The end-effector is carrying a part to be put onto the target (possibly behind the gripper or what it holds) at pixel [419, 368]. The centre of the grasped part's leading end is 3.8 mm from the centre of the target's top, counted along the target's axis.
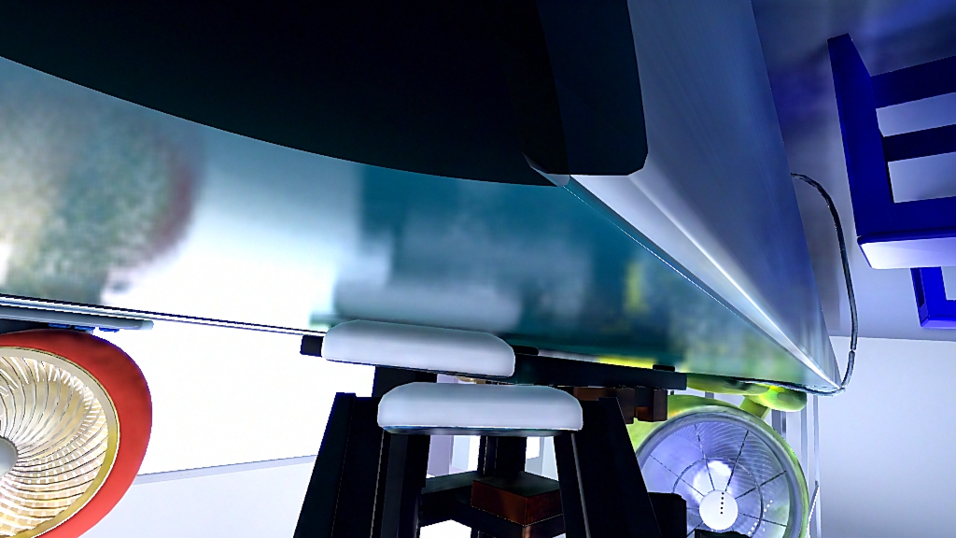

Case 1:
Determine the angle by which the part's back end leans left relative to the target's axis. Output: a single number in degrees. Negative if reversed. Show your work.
Leading end at (477, 389)
10 mm back along its center line: (476, 430)
If it were straight, that would be at (473, 429)
The difference has a component of 2.7 px right
At about 3.95 px/mm, that's 2.7 / 3.95 = 0.7 mm
Its back end leans asin(0.7 / 10) = 4° that way, so its leading end points left
=> -4
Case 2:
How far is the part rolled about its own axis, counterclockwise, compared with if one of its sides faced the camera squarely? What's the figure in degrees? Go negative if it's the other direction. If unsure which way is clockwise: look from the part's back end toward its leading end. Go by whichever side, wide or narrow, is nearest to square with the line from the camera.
-6
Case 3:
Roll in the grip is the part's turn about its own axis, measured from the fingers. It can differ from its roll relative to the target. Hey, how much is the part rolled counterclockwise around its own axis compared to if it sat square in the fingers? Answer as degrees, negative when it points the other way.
-2
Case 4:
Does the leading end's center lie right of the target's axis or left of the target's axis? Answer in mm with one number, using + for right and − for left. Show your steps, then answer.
Leading end at (477, 389), target at (419, 368)
Gap along the axis ≈ 3.8 mm
Pushed straight on, it lands at (478, 374)
Its miss has a component of 59.2 px right
Scale that way ≈ 3.79 px/mm
Offset = 59.2 / 3.79 = 15.6 mm
=> 15.6
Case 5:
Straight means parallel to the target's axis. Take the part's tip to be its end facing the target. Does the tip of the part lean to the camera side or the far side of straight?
It leans to the far side, by 11°.
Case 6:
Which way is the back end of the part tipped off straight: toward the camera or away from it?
The back end is tipped toward the camera.
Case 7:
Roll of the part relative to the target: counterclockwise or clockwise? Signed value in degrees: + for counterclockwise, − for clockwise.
-1
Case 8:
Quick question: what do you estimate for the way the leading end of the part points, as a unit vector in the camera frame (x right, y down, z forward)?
[0.02, -0.93, 0.36]
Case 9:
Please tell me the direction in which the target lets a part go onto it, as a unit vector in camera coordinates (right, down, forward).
[0.10, -0.98, 0.18]
